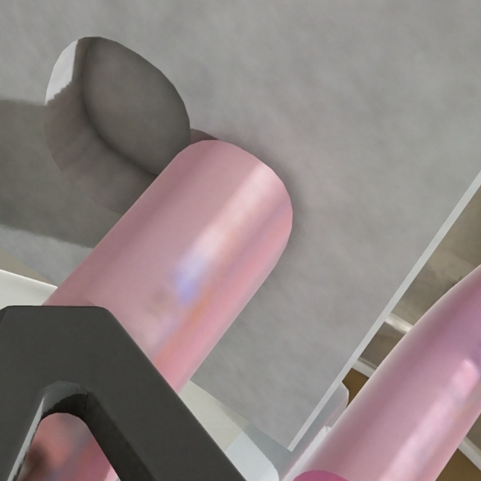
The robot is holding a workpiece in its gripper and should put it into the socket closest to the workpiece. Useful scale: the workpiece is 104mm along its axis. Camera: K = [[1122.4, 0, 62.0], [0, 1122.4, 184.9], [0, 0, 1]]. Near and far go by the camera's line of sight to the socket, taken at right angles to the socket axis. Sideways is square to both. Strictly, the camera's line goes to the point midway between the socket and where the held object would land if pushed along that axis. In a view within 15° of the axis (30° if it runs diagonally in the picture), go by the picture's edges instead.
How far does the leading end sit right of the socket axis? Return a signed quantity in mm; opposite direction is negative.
22.6
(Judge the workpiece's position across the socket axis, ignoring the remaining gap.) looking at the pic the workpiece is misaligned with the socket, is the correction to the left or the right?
to the left
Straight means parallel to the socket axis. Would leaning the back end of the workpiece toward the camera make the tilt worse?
Yes
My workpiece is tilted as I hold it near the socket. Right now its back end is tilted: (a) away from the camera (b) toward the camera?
b
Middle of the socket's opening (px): (112, 132)
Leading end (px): (215, 224)
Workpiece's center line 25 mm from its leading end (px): (135, 321)
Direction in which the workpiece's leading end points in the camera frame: [0.56, -0.54, 0.63]
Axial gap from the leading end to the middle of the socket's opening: 3.6 mm
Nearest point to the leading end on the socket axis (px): (100, 144)
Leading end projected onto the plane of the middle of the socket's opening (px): (227, 211)
